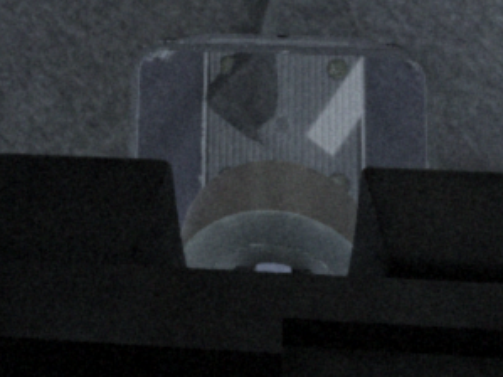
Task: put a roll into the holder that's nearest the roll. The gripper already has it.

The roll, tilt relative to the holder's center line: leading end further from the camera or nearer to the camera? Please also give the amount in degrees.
Nearer, 14 degrees

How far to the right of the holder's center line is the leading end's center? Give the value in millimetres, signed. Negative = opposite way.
0
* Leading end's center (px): (276, 246)
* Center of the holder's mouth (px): (278, 205)
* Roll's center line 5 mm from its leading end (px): (275, 262)
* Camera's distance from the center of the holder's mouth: 18.9 cm
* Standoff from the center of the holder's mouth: 21 mm
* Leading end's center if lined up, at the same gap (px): (275, 245)
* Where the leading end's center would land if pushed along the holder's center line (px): (278, 207)
